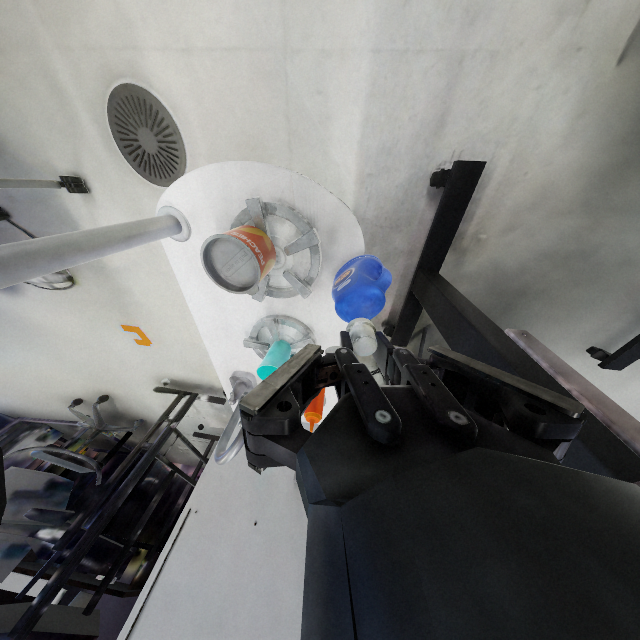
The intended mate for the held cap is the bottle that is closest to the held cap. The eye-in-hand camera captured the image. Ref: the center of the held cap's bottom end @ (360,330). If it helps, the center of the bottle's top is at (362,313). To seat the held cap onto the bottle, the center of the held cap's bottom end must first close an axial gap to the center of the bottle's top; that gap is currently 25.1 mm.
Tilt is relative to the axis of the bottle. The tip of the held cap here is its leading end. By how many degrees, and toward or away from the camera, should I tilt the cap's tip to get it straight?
7 degrees, toward the camera.
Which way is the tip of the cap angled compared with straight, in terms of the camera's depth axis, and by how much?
Away from the camera, 7°
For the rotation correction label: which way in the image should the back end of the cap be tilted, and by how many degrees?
Left, 7°
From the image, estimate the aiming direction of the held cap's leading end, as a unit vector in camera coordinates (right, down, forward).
[0.03, -0.46, 0.89]
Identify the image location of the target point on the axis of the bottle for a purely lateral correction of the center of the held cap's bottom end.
(364,329)
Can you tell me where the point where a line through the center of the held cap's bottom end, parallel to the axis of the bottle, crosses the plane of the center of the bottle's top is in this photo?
(358,314)
